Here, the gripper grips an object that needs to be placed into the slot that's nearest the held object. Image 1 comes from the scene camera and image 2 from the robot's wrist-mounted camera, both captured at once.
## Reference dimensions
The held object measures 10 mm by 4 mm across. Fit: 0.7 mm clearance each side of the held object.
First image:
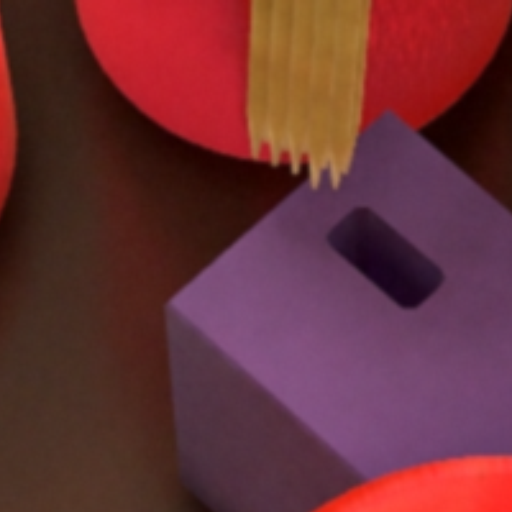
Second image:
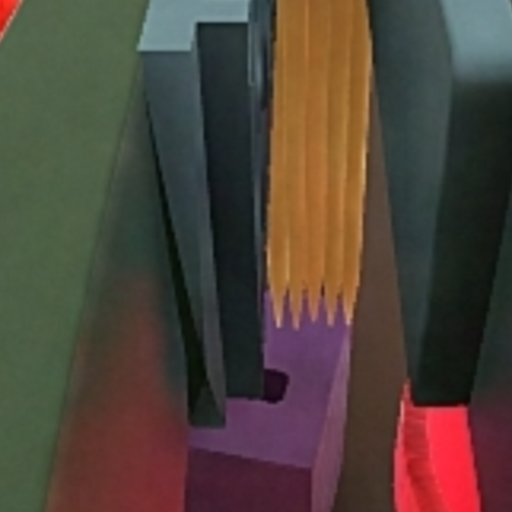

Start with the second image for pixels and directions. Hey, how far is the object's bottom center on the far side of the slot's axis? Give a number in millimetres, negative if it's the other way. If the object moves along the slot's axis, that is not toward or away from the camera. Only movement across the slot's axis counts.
0.9
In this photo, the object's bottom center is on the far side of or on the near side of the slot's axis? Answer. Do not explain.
far side
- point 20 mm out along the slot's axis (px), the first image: (385, 148)
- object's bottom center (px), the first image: (299, 169)
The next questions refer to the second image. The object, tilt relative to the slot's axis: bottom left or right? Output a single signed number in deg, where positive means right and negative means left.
1
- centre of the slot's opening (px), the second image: (241, 380)
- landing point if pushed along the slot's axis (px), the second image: (311, 375)
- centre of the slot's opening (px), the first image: (385, 257)
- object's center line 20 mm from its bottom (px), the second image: (314, 197)
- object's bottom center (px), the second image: (312, 322)
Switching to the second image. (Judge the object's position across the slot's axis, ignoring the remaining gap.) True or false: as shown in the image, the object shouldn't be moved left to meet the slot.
False
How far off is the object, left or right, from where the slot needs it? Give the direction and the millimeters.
8.6 mm right
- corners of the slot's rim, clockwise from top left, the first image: (320, 237), (362, 201), (450, 277), (408, 315)
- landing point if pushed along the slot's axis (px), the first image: (301, 221)
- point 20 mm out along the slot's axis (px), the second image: (236, 262)
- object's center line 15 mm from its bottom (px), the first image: (305, 77)
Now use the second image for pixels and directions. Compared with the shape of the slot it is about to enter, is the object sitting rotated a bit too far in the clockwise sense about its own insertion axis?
No
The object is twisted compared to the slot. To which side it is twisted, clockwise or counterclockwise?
Counterclockwise
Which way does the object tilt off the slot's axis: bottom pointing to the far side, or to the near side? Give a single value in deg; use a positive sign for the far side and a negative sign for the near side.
4
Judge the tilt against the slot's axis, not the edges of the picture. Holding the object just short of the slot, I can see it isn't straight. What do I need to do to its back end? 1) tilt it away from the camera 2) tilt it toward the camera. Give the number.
1
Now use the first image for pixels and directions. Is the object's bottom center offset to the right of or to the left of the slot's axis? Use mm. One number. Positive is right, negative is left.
-7.7
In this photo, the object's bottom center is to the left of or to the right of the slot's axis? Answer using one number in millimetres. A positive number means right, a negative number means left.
-7.7
